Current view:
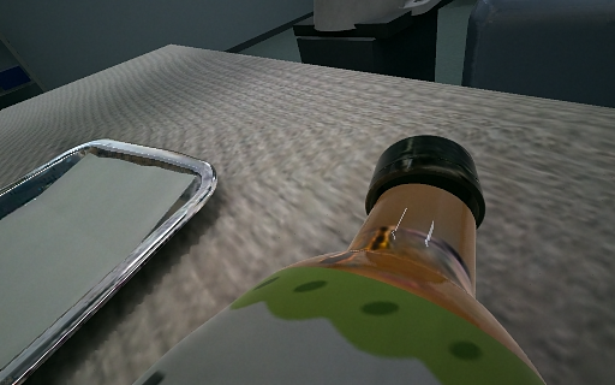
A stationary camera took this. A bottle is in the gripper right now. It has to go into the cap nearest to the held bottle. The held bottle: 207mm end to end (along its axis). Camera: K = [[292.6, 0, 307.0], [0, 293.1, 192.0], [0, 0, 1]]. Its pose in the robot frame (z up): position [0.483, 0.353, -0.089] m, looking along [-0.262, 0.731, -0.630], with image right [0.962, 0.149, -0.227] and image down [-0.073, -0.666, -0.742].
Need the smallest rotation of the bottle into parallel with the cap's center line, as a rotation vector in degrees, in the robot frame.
[2, 0, 10]
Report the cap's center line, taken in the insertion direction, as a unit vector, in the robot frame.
[0.15, 0.99, 0.00]
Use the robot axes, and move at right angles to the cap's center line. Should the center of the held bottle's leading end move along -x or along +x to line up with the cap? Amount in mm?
0 mm
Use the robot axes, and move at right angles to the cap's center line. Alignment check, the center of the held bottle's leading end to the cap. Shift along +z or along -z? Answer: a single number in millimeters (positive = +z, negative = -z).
0
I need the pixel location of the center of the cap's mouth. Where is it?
[421, 213]
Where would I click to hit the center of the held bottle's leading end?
[421, 221]
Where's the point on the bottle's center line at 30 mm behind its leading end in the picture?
[391, 320]
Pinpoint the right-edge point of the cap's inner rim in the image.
[479, 216]
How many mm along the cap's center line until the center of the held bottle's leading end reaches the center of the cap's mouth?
3 mm
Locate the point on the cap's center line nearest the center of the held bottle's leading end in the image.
[420, 221]
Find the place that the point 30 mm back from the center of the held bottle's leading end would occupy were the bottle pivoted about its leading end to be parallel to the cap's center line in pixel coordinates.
[418, 329]
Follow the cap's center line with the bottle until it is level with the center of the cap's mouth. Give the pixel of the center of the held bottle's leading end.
[421, 212]
